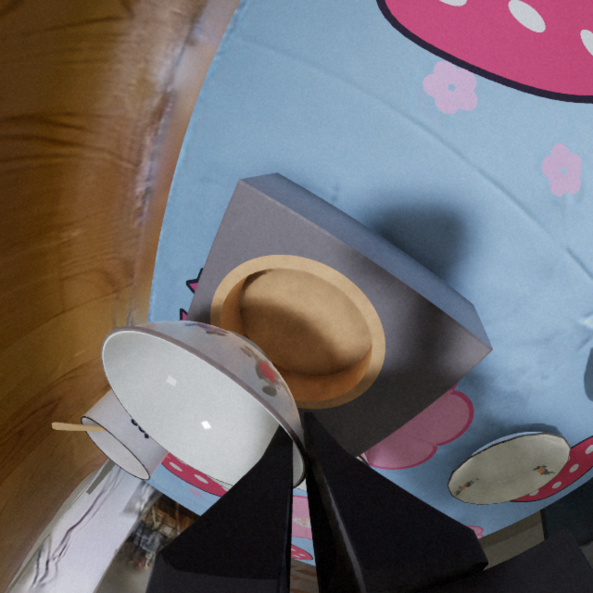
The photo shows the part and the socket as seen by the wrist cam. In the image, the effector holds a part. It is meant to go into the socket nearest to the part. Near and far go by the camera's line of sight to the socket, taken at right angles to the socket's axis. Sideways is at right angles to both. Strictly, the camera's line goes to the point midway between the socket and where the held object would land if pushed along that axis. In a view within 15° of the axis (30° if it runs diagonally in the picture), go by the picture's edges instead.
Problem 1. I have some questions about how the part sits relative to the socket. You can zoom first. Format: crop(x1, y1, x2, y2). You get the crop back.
crop(80, 170, 450, 540)
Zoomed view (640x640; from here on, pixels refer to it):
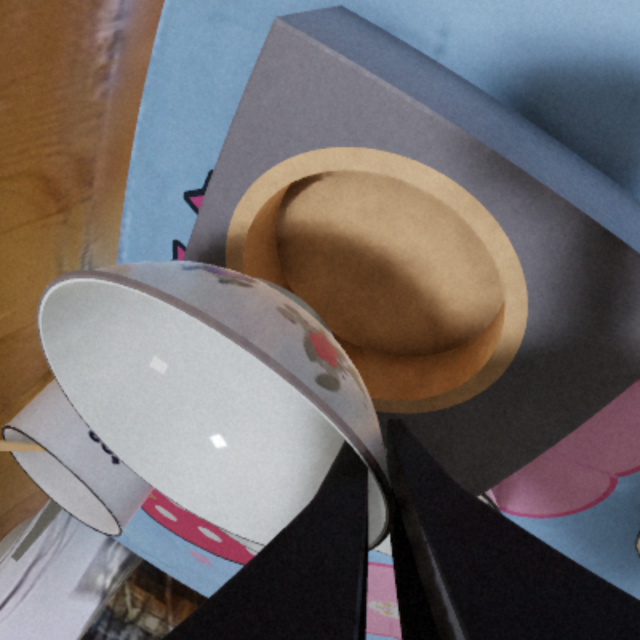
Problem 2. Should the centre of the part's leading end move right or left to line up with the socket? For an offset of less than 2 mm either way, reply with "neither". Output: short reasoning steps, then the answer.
Leading end at (268, 339), socket at (364, 301)
Gap along the axis ≈ 24.4 mm
Pushed straight in, it lands at (306, 288)
Its miss has a component of 56.1 px left
Scale that way ≈ 3.48 px/mm
Offset = 56.1 / 3.48 = 16.1 mm
=> Right
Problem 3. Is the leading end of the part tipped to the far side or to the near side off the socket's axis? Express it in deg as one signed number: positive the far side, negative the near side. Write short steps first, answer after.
Leading end at (268, 339)
30 mm back along its center line: (207, 424)
If it were straight, that would be at (209, 420)
The difference has a component of 4.7 px to the far side
At about 2.17 px/mm, that's 4.7 / 2.17 = 2.2 mm
Its back end leans asin(2.2 / 30) = 4° that way, so its leading end points to the near side
=> -4
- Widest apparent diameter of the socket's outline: 274 px
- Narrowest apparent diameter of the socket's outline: 214 px
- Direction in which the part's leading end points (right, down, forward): [0.32, -0.48, 0.81]
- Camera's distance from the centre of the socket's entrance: 14.7 cm
